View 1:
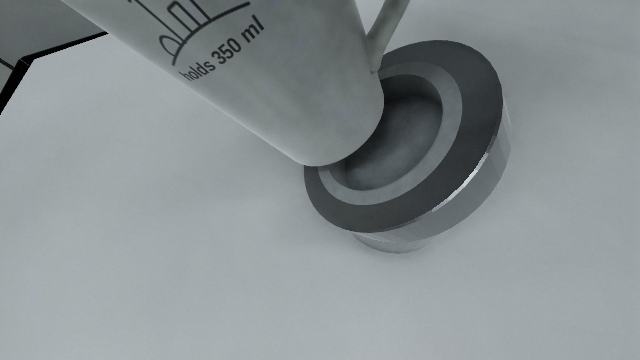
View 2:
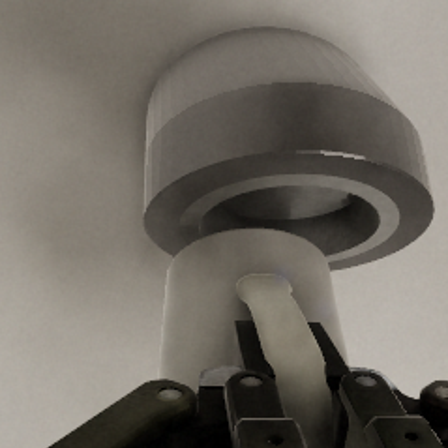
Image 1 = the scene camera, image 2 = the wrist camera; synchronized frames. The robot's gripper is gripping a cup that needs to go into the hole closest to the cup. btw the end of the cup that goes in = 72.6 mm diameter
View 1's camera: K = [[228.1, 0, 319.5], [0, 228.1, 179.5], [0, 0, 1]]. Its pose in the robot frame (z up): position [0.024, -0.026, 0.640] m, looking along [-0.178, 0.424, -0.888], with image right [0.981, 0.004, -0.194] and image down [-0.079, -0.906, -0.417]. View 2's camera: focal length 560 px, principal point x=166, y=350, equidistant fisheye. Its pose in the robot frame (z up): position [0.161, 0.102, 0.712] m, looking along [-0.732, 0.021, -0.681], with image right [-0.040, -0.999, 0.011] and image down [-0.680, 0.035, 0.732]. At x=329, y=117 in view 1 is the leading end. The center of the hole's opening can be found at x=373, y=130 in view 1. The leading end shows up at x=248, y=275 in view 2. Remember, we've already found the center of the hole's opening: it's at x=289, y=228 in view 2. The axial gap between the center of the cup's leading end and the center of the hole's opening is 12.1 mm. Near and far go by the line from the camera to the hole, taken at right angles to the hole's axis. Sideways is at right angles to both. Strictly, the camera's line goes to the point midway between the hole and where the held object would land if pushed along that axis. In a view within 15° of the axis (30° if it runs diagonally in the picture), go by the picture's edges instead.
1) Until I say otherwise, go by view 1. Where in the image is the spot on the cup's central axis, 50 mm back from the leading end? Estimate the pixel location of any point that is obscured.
x=279, y=52
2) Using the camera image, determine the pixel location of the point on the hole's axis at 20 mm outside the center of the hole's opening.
x=353, y=111
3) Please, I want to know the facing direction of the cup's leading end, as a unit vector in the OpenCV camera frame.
[0.50, 0.40, 0.77]
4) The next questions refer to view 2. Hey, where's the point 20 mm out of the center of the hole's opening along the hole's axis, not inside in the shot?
x=292, y=275
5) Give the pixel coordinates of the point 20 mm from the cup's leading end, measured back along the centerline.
x=250, y=316
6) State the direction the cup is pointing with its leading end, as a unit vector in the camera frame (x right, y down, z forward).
[0.01, -0.91, 0.41]
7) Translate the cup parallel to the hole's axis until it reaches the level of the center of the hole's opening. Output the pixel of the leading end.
x=247, y=249
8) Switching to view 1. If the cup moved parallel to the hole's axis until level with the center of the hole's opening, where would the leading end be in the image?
x=341, y=127
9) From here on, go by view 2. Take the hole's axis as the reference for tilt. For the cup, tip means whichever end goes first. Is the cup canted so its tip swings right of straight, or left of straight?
Left
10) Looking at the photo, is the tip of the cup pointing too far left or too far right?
It's pointing too far left.
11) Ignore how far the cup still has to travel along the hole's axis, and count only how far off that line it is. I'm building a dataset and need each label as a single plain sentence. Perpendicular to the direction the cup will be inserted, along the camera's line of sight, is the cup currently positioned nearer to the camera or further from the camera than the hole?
It is positioned further from the camera.
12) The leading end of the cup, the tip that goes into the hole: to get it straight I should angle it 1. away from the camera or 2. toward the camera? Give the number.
2
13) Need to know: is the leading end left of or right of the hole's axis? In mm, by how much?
left, 18.4 mm
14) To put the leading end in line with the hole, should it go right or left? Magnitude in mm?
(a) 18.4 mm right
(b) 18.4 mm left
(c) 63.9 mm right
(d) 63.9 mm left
a
